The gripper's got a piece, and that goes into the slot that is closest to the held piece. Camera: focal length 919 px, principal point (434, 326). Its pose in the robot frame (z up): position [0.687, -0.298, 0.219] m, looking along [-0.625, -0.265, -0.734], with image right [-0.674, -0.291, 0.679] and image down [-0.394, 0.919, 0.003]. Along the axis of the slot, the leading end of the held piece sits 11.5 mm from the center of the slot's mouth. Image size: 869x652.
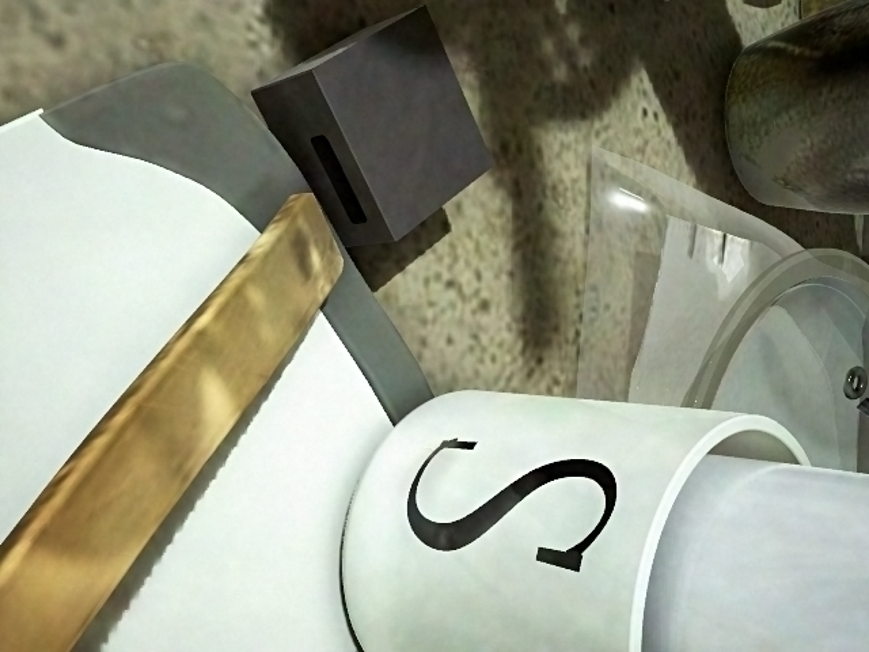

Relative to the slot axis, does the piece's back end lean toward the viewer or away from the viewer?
Toward

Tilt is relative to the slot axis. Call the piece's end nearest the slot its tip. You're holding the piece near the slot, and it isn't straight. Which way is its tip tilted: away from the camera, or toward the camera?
away

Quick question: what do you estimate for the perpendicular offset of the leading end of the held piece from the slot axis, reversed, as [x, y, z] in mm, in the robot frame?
[6.9, -4.6, 1.1]

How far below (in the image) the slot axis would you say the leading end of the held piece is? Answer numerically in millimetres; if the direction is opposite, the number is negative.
7.7

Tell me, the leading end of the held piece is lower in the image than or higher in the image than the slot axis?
Lower

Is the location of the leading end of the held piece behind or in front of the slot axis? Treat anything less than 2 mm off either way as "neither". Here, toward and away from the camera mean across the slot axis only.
Behind

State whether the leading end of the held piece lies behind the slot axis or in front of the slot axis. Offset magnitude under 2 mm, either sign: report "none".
Behind

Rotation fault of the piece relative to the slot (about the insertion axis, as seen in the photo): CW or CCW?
CW

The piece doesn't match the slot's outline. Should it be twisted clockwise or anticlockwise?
anticlockwise

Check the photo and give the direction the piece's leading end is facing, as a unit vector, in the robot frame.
[-0.45, -0.78, -0.43]

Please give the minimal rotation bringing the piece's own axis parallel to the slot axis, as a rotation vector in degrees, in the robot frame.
[-21, 14, -3]

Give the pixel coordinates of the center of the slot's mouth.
(339, 180)

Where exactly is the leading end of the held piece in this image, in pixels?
(321, 228)

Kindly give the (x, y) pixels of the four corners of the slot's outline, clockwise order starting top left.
(308, 138), (325, 133), (368, 222), (352, 224)

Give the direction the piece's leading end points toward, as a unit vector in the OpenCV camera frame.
[0.24, -0.54, 0.81]

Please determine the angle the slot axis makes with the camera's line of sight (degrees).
55

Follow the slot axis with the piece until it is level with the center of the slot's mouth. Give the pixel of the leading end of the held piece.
(349, 208)

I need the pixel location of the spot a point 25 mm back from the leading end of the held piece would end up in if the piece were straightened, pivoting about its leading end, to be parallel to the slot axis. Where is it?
(253, 277)
